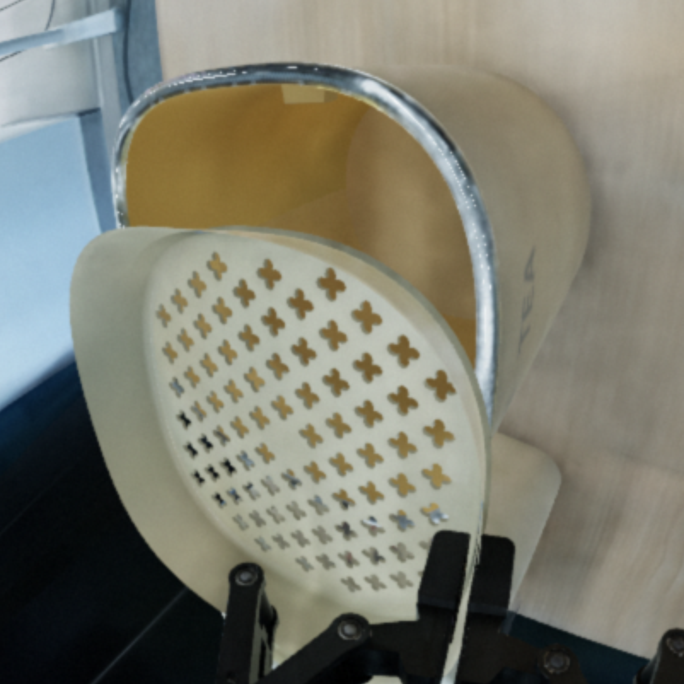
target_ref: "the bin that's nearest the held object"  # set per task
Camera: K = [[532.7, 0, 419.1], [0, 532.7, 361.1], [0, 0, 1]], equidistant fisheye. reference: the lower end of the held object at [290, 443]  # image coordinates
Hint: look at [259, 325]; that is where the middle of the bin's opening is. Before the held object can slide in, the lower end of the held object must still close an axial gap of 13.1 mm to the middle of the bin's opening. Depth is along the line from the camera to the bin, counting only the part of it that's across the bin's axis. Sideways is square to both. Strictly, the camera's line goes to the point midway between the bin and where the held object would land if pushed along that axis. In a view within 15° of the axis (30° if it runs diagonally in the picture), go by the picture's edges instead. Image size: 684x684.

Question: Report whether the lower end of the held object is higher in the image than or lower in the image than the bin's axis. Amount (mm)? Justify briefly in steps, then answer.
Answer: Leading end at [290, 443], bin at [259, 325]
Gap along the axis ≈ 13.1 mm
Pushed straight in, it lands at [317, 417]
Its miss has a component of 108.1 px toward the bottom of the picture
Scale that way ≈ 3.38 px/mm
Offset = 108.1 / 3.38 = 32.0 mm
=> lower, 32.0 mm

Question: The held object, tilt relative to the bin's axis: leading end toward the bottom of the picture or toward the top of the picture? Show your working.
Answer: Leading end at [290, 443]
20 mm back along its center line: [245, 480]
If it were straight, that would be at [244, 486]
The difference has a component of 4.9 px toward the top of the picture
At about 3.75 px/mm, that's 4.9 / 3.75 = 1.3 mm
Its back end leans asin(1.3 / 20) = 4° that way, so its leading end points toward the bottom of the picture
=> down

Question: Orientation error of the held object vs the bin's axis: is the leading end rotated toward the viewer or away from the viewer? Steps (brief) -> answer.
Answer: If it were straight, the held object would be seen about 60° from end-on
It's seen about 52° from end-on
Its back end leans 60 - 52 = 8° toward the viewer, so its leading end points away from the viewer
=> away

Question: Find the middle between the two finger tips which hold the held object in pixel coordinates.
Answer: [473, 552]

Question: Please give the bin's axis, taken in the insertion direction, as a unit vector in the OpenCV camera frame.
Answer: [0.48, -0.50, 0.72]

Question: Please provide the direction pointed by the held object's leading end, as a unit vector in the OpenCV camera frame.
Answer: [0.43, -0.39, 0.81]

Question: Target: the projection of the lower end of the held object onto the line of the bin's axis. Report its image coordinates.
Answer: [228, 347]
